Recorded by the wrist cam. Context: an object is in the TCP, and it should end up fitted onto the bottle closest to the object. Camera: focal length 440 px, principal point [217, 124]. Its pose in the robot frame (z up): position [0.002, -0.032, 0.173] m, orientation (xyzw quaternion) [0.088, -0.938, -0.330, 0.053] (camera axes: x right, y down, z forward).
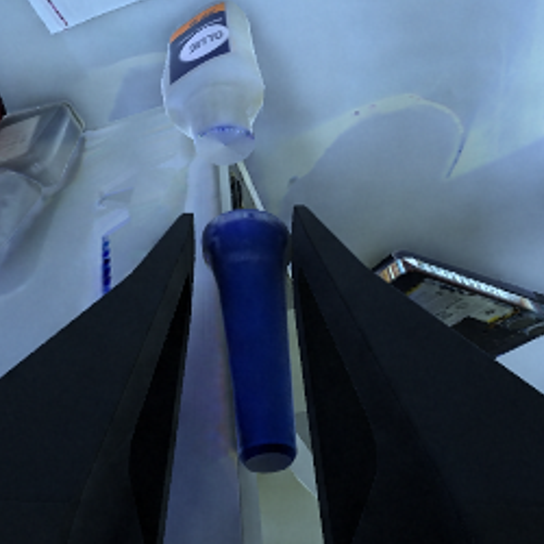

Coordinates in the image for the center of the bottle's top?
[224, 145]
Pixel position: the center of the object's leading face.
[245, 237]
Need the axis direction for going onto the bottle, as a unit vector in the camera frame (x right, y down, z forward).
[-0.04, -0.63, 0.78]
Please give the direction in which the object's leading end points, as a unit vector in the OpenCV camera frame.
[-0.03, -0.55, 0.84]
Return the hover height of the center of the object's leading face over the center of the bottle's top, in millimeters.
27.9 mm
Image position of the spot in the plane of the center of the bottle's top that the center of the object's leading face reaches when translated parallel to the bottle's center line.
[237, 162]
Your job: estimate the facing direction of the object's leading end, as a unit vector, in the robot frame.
[-0.03, 0.10, -0.99]
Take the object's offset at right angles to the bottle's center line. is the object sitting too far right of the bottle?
yes
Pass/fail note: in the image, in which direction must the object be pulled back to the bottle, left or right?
Left
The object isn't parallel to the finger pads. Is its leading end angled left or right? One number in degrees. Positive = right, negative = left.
-4
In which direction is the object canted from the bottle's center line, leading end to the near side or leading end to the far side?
far side
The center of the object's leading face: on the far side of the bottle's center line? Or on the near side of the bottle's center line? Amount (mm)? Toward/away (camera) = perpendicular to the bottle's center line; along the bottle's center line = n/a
far side, 7.4 mm
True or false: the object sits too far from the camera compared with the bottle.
True
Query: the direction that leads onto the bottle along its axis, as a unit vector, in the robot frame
[0.00, 0.00, -1.00]
